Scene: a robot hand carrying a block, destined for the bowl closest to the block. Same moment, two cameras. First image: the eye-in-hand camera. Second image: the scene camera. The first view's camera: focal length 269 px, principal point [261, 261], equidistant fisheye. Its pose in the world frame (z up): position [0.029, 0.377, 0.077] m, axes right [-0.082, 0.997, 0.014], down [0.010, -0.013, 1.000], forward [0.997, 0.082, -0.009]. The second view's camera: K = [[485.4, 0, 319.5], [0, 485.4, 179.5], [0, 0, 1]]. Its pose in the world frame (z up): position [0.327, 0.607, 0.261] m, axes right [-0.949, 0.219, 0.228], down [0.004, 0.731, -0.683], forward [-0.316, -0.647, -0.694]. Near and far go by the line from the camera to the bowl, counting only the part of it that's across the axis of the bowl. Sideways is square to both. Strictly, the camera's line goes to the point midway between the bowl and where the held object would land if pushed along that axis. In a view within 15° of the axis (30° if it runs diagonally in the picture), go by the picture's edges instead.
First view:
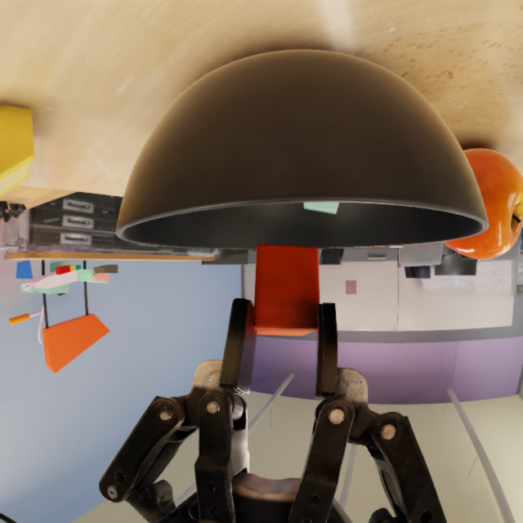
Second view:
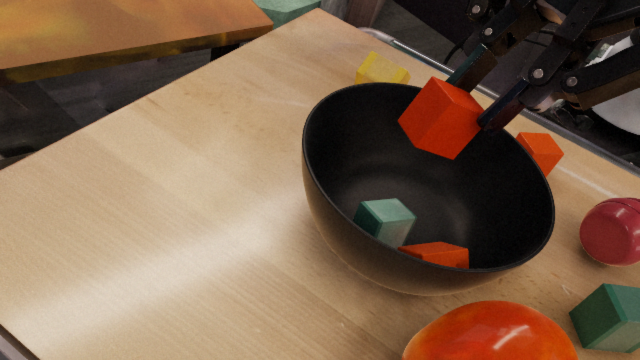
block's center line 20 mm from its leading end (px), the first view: [282, 298]
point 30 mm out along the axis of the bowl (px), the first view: [303, 300]
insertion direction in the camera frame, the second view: [-0.23, 0.68, 0.69]
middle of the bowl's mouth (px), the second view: [430, 160]
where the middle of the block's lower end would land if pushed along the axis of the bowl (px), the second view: [419, 151]
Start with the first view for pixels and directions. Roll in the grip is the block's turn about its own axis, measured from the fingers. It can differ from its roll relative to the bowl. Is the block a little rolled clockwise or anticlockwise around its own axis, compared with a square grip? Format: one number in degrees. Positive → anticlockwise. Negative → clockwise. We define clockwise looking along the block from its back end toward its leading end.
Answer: -12
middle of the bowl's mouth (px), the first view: [302, 239]
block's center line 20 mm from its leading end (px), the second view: [444, 117]
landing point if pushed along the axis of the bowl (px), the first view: [283, 240]
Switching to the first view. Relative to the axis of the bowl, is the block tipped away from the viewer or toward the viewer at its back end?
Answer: toward
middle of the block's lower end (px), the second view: [424, 140]
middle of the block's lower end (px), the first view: [283, 259]
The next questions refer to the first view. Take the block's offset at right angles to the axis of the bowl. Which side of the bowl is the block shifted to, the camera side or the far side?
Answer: The far side, 2.6 mm.
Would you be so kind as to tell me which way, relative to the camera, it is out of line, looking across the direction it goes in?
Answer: Away from the camera
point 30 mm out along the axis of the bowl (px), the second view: [449, 125]
